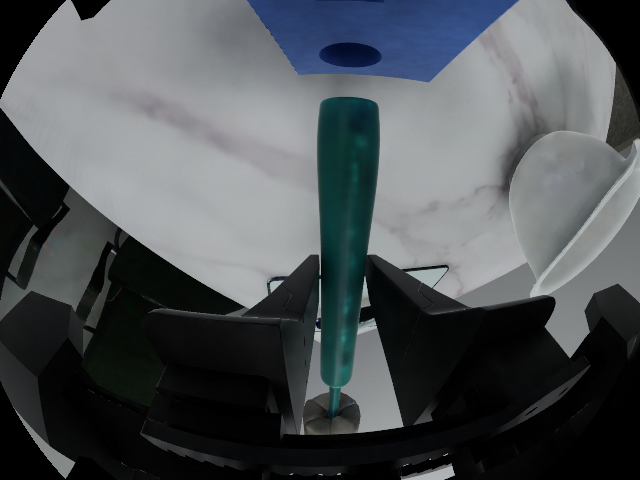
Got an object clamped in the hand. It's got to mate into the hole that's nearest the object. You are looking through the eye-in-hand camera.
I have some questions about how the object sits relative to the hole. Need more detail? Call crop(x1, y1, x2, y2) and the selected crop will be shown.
crop(180, 0, 560, 380)
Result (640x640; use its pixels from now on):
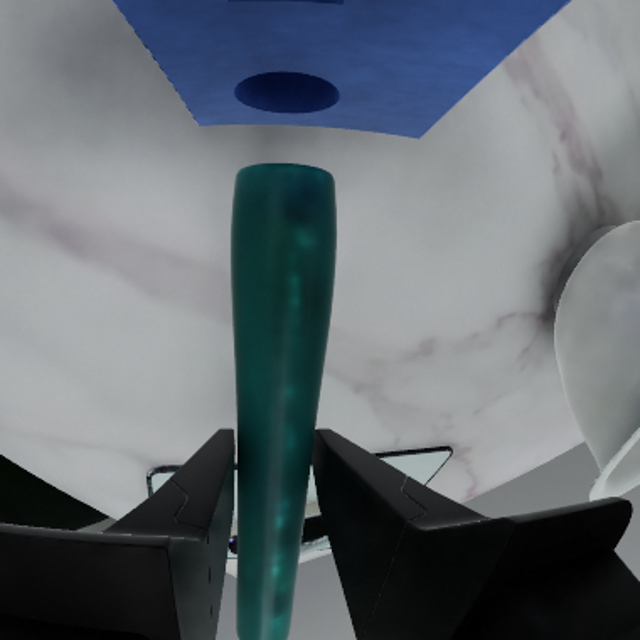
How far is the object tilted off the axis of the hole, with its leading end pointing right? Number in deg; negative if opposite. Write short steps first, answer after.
Leading end at (284, 170)
50 mm back along its center line: (279, 381)
If it were straight, that would be at (276, 384)
The difference has a component of 3.2 px right
At about 4.16 px/mm, that's 3.2 / 4.16 = 0.8 mm
Its back end leans asin(0.8 / 50) = 1° that way, so its leading end points left
Answer: -1
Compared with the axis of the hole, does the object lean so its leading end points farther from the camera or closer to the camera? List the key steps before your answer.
If it were straight, the object would be seen about 75° from end-on
It's seen about 79° from end-on
Its back end leans 79 - 75 = 4° farther from the camera, so its leading end points closer to the camera
Answer: closer
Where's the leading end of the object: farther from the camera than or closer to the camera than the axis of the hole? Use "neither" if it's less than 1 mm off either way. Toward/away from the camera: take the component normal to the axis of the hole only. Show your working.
Leading end at (284, 170), hole at (287, 94)
Gap along the axis ≈ 25.5 mm
Pushed straight in, it lands at (286, 74)
Its miss has a component of 20.2 px closer to the camera
Scale that way ≈ 1.66 px/mm
Offset = 20.2 / 1.66 = 12.2 mm
Answer: closer
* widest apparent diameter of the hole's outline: 106 px
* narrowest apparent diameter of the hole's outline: 42 px
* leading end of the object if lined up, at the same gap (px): (285, 182)
